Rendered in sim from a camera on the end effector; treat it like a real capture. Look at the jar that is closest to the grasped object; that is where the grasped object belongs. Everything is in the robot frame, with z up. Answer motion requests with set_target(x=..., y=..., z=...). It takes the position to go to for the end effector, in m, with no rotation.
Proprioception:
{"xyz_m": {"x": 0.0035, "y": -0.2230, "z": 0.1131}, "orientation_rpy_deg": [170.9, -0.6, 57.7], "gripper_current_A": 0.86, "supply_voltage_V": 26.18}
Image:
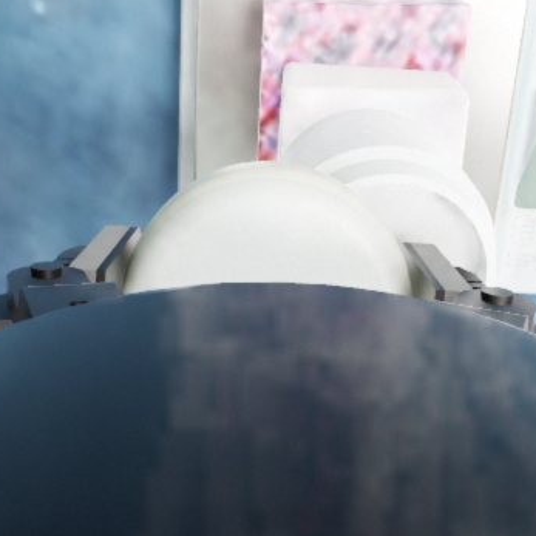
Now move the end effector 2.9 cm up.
set_target(x=0.0035, y=-0.2230, z=0.1421)
